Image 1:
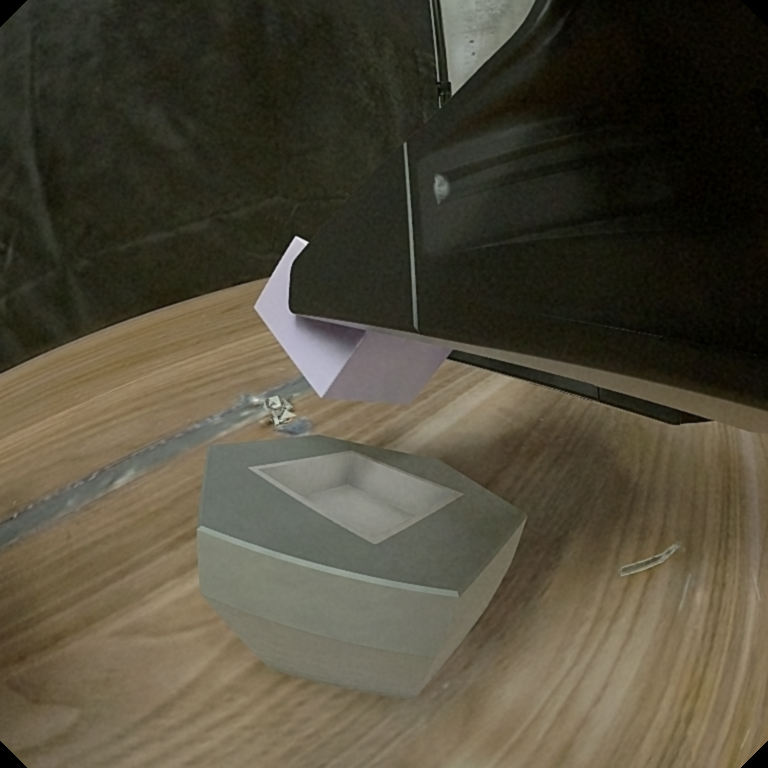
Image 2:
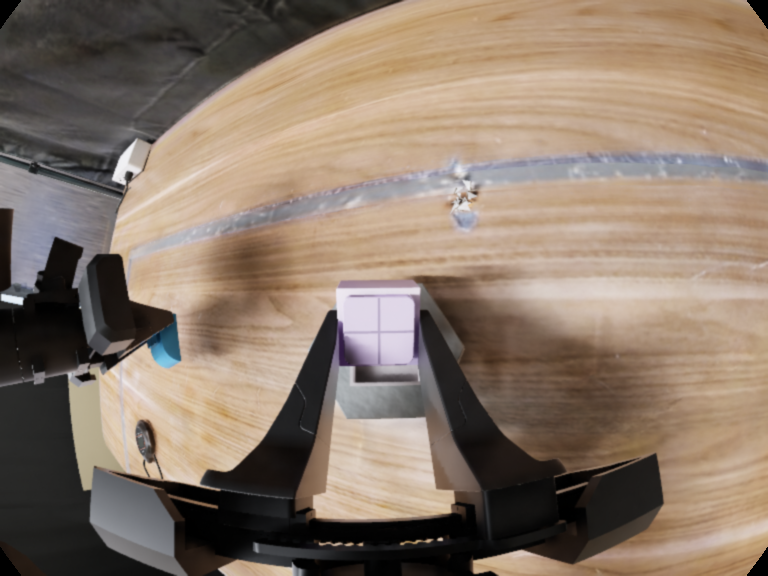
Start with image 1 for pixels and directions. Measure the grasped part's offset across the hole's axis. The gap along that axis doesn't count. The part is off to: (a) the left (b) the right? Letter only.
a
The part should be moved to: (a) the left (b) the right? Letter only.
b
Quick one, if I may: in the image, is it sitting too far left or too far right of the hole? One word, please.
left
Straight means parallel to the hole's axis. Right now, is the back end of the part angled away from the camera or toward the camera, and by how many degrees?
Toward the camera, 17 degrees
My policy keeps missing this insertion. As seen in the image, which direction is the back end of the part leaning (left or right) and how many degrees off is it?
Right, 24 degrees
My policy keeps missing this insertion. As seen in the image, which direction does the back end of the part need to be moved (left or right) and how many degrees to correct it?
Left, 24 degrees
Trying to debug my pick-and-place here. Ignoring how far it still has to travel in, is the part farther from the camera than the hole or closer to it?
Farther
